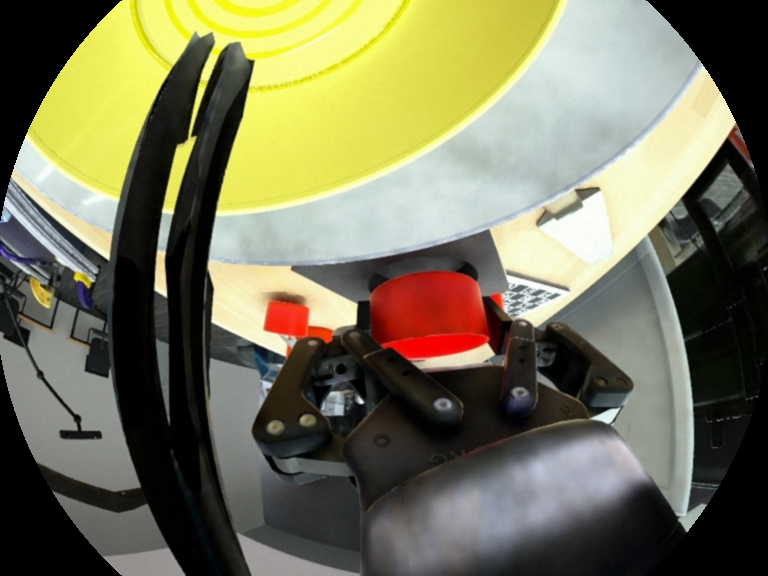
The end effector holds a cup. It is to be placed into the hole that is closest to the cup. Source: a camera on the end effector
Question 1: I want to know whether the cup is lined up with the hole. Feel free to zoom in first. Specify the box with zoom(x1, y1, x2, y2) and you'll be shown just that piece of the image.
zoom(340, 190, 550, 400)
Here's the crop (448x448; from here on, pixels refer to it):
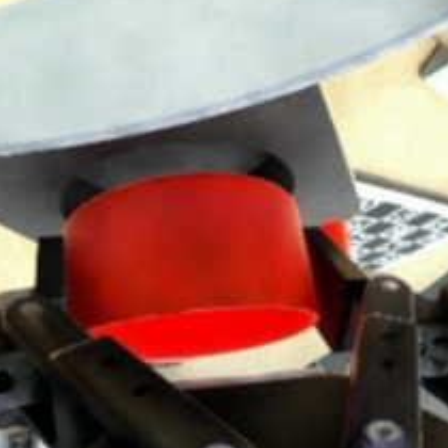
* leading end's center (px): (179, 222)
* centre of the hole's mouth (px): (177, 202)
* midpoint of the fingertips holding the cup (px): (178, 251)
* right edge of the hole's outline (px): (294, 190)
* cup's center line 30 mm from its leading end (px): (190, 320)
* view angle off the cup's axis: 68°
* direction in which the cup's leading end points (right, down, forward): [-0.05, -0.91, 0.41]
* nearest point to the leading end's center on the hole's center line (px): (181, 234)
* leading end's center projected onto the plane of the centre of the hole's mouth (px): (176, 189)
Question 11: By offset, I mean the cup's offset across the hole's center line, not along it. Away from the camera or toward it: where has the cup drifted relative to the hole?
Toward it
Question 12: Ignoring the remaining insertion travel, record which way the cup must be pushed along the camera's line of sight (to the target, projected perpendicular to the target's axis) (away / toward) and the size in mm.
Away, 10 mm
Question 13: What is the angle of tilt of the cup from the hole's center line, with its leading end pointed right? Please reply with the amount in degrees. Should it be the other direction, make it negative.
-1
